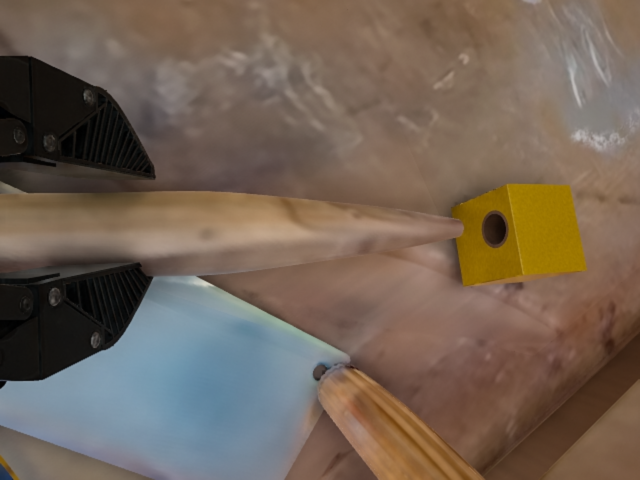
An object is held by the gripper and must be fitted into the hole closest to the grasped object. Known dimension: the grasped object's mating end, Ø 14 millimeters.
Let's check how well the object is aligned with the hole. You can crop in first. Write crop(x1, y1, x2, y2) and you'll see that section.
crop(350, 130, 550, 330)
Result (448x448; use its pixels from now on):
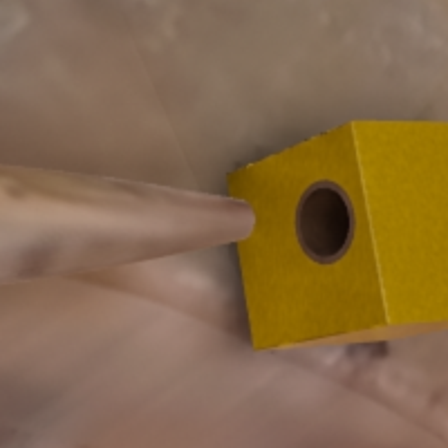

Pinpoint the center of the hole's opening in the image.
[324, 222]

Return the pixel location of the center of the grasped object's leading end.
[249, 219]

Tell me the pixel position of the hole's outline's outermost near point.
[349, 221]

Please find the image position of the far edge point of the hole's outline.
[299, 222]

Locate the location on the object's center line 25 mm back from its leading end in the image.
[150, 221]

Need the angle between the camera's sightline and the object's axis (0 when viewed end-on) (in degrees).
52

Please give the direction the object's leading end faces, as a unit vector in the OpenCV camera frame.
[0.93, -0.02, 0.38]

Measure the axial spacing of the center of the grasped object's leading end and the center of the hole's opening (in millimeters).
27.2

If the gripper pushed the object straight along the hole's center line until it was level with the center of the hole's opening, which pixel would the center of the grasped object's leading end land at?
[346, 217]

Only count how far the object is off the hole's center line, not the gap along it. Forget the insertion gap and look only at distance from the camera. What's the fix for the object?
Move it away from the camera.

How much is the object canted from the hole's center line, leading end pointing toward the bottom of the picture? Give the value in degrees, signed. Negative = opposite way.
0
